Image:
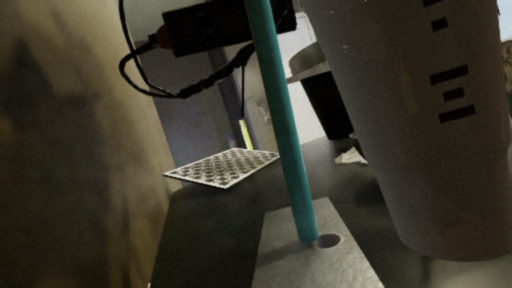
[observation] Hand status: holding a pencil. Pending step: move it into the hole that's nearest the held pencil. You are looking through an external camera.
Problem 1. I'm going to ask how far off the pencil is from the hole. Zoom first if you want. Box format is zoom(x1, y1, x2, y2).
zoom(260, 150, 370, 260)
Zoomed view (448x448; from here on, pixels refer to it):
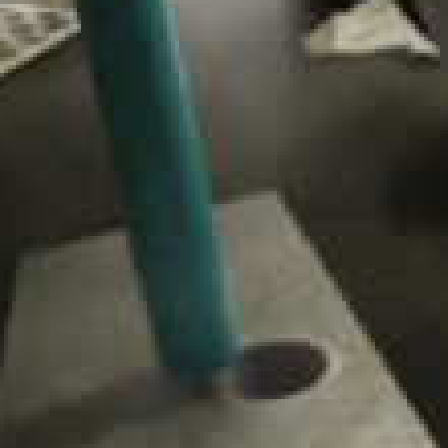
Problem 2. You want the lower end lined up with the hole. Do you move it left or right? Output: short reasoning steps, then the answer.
Lower end at x=198, y=358, hole at x=272, y=368
Gap along the axis ≈ 1.3 mm
Pushed straight in, it lands at x=203, y=374
Its miss has a component of 68.0 px left
Scale that way ≈ 12.64 px/mm
Offset = 68.0 / 12.64 = 5.4 mm
So: right
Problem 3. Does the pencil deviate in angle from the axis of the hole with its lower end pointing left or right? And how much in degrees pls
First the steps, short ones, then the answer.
Lower end at x=198, y=358
20 mm back along its center line: x=147, y=126
If it were straight, that would be at x=126, y=126
The difference has a component of 20.4 px right
At about 12.72 px/mm, that's 20.4 / 12.72 = 1.6 mm
Its back end leans asin(1.6 / 20) = 5° that way, so its lower end points left
So: 5° left
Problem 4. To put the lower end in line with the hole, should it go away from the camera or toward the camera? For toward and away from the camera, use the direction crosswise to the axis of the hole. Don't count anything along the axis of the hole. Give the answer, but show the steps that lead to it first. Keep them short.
Lower end at x=198, y=358, hole at x=272, y=368
Gap along the axis ≈ 1.3 mm
Pushed straight in, it lands at x=203, y=374
Its miss has a component of 10.9 px away from the camera
Scale that way ≈ 6.68 px/mm
Offset = 10.9 / 6.68 = 1.6 mm
So: toward
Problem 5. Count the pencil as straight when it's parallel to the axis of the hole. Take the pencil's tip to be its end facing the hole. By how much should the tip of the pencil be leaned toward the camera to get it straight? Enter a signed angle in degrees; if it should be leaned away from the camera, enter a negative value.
4°
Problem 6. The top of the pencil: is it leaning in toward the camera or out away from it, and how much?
In toward the camera, 4 degrees
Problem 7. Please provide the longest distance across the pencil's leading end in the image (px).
86
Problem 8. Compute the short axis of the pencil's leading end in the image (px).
49
